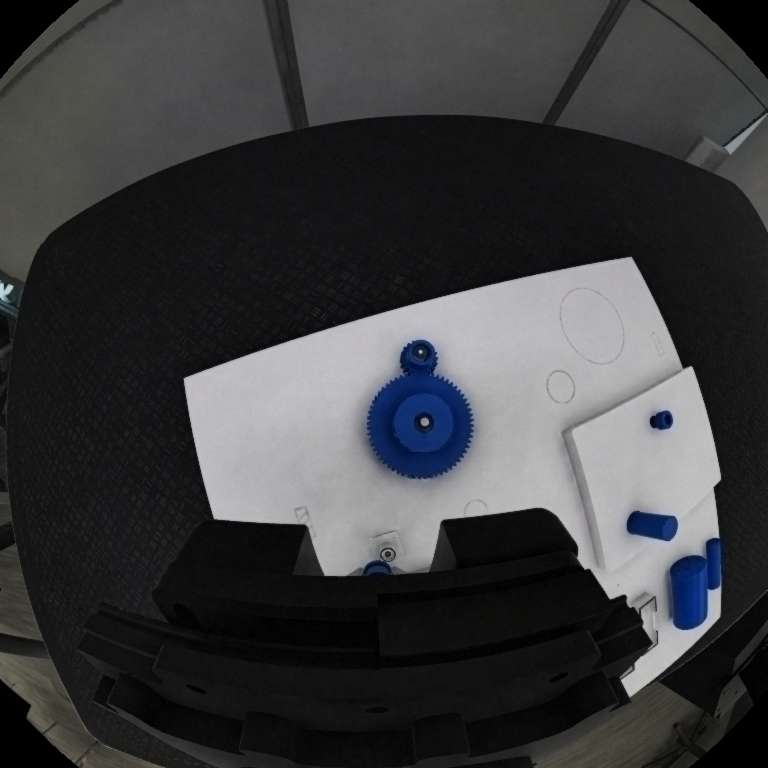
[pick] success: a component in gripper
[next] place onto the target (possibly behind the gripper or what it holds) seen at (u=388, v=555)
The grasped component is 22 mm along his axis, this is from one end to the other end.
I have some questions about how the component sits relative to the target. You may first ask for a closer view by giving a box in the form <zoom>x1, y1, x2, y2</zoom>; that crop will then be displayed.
<zoom>340, 510, 440, 610</zoom>
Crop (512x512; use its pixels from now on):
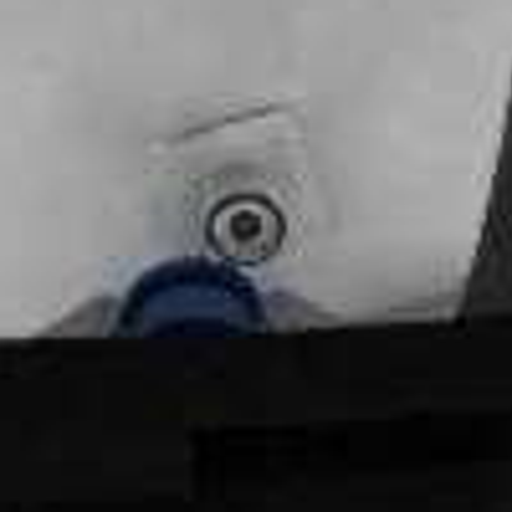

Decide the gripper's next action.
Tilt the component's tail end 3 degrees nearer to the camera, pivoting on its leading end. Shift the component 5.9 mm to the right and 3.9 mm nearer to the camera. Then push it straight on.
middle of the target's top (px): (245, 230)
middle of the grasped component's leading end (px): (193, 322)
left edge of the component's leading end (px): (116, 326)
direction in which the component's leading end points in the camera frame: [-0.04, 0.17, 0.98]
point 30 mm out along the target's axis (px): (256, 319)
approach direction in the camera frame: [-0.02, 0.22, 0.97]
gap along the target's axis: 18.6 mm
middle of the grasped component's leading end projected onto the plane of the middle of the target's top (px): (192, 267)
